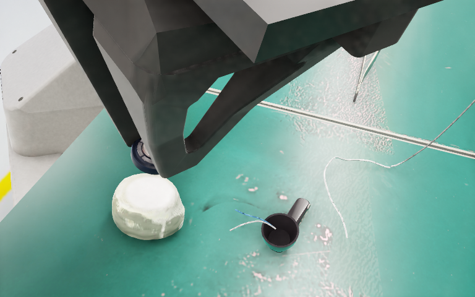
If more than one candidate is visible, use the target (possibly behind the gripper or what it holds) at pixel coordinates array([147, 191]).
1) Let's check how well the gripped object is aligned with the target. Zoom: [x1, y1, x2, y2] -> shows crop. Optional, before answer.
[70, 90, 210, 230]
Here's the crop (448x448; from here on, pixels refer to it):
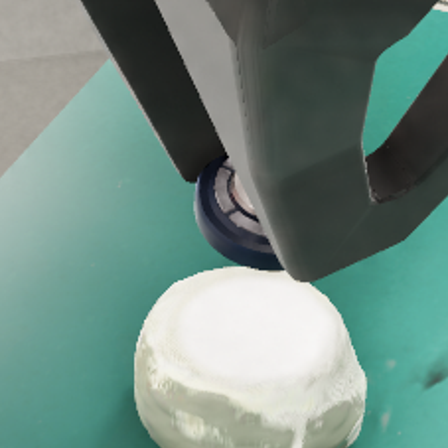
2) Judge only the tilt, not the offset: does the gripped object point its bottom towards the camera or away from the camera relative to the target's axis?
away
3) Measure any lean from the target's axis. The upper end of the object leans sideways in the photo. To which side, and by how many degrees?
Right, 7.2°
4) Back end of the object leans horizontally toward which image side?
Right
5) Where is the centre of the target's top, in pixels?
(246, 323)
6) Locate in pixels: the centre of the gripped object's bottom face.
(268, 212)
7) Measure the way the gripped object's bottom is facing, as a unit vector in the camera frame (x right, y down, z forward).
[-0.27, 0.63, 0.73]
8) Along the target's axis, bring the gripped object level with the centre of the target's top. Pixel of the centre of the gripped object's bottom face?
(266, 323)
